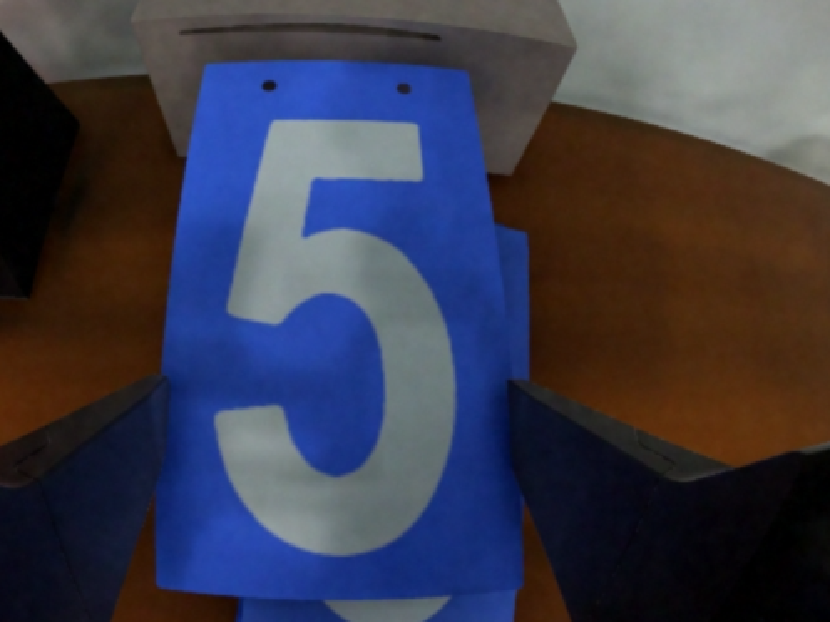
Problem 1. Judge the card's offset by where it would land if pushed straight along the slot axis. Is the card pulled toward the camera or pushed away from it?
pushed
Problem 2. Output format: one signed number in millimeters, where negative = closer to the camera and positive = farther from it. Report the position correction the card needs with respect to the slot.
-2.7
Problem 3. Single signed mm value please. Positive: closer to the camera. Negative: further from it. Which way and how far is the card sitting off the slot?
-2.7
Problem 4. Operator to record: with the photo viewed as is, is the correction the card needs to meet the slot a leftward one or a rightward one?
Leftward
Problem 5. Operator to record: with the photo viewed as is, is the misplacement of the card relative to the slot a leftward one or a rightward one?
Rightward
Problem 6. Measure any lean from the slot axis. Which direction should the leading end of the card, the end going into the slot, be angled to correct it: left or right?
right
